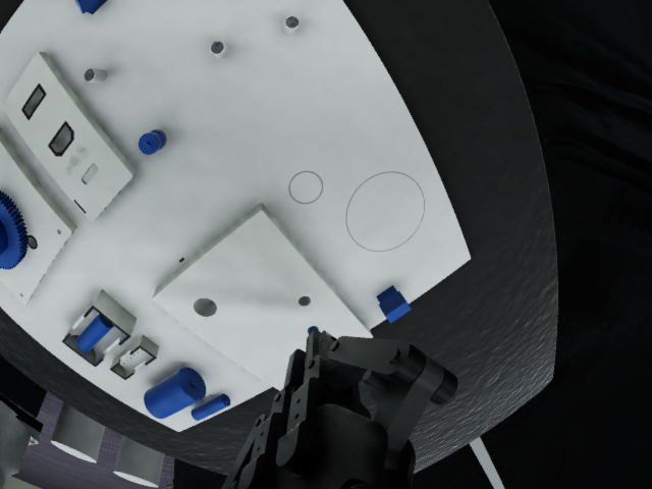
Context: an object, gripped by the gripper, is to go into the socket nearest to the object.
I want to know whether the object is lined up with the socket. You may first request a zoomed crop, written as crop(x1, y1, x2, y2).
crop(250, 250, 360, 360)
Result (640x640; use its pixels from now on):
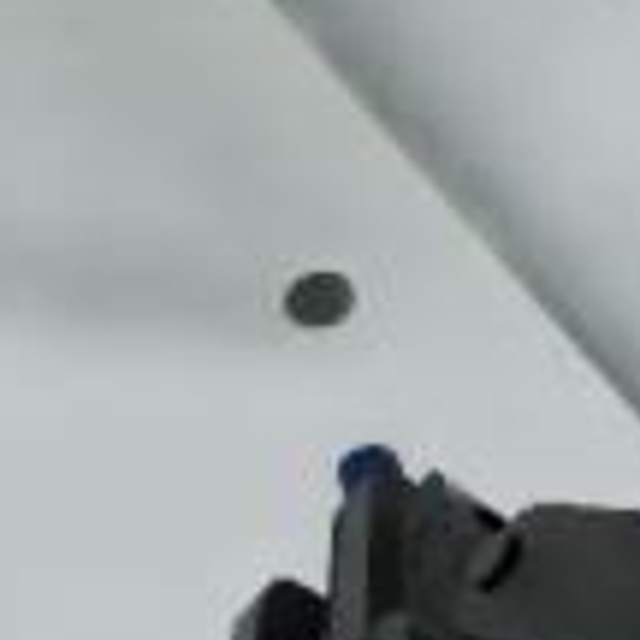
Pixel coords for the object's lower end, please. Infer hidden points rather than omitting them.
(367, 465)
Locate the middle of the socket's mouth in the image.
(320, 301)
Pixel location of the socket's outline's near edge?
(313, 274)
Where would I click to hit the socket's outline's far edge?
(327, 327)
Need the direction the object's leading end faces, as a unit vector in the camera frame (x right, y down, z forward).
[-0.23, -0.47, 0.85]
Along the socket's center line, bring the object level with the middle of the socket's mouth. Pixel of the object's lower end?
(338, 358)
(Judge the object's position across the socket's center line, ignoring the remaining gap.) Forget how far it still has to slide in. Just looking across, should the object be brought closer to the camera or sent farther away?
closer
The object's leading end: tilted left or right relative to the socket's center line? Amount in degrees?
Unclear from this view: probably between 27° left and 8° right. I'd look again from closer, or from another side.
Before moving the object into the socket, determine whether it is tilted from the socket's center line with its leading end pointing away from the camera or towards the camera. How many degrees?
Unclear from this view: somewhere between 12° towards and 23° away. A closer look or another angle would help.
